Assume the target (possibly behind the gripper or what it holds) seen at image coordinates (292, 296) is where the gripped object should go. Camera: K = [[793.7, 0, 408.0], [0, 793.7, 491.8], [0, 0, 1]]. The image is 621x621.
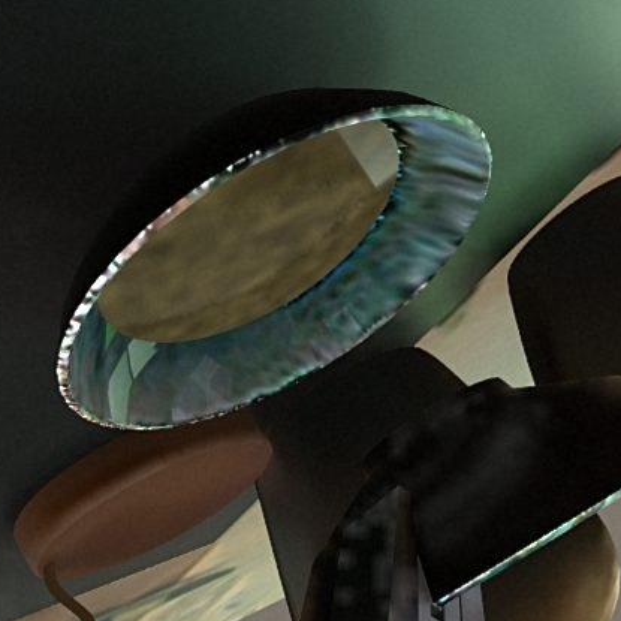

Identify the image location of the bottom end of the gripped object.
(432, 424)
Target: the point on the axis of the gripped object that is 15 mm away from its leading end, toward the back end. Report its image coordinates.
(476, 495)
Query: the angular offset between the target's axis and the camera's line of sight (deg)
66.5
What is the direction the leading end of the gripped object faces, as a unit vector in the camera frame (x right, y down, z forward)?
[-0.52, -0.85, 0.12]
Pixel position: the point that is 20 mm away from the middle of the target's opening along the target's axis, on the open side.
(350, 387)
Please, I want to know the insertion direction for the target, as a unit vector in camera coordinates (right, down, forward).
[-0.53, -0.84, 0.13]
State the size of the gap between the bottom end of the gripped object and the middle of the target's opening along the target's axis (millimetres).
33
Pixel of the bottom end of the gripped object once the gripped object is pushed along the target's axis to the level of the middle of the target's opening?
(336, 275)
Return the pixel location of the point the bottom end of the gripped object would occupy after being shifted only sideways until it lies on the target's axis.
(388, 448)
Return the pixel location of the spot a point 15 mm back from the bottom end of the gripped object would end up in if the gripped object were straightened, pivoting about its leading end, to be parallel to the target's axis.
(478, 495)
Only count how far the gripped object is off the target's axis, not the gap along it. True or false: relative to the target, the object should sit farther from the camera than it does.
False
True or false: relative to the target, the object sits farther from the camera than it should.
True
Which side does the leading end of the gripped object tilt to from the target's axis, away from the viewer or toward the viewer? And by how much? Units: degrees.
0.4 degrees toward
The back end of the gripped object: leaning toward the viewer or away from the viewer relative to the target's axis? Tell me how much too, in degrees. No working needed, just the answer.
0.4 degrees away
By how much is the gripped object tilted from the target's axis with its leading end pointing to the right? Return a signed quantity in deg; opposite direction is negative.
0.9
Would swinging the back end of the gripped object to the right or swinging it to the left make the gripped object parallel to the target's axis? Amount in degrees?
0.9 degrees right
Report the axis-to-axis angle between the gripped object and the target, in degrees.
1.0
